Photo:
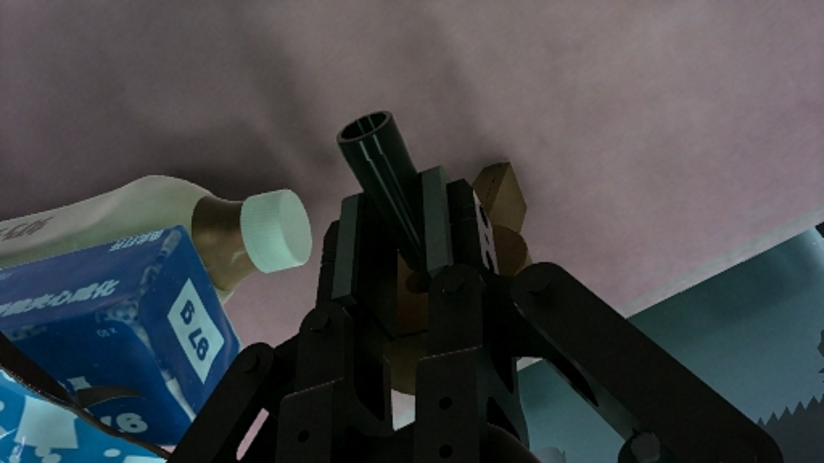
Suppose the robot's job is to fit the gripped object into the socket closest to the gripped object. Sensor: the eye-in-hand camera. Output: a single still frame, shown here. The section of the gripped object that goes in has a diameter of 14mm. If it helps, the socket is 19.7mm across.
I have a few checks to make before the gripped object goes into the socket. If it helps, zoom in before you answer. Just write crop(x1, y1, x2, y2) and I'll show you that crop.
crop(260, 100, 570, 410)
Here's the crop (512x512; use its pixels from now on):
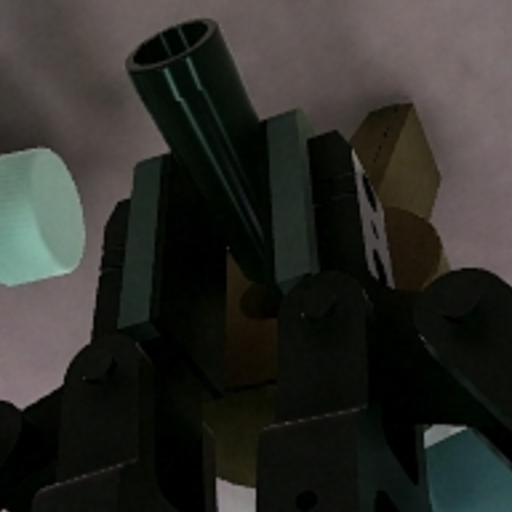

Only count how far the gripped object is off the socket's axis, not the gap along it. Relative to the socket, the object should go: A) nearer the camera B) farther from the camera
B

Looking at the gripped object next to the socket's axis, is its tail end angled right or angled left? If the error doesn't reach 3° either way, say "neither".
neither

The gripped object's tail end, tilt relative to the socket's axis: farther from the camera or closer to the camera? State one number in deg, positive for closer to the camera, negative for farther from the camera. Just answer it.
6

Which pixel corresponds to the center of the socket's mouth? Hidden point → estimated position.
(287, 288)

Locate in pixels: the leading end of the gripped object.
(276, 260)

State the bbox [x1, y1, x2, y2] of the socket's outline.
[238, 258, 336, 319]

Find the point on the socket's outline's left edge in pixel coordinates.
(239, 309)

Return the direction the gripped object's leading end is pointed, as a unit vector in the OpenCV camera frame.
[0.39, 0.79, 0.48]

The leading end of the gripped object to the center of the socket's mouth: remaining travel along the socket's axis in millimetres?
12.7 mm

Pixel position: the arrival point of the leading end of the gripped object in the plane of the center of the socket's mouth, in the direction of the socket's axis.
(303, 319)
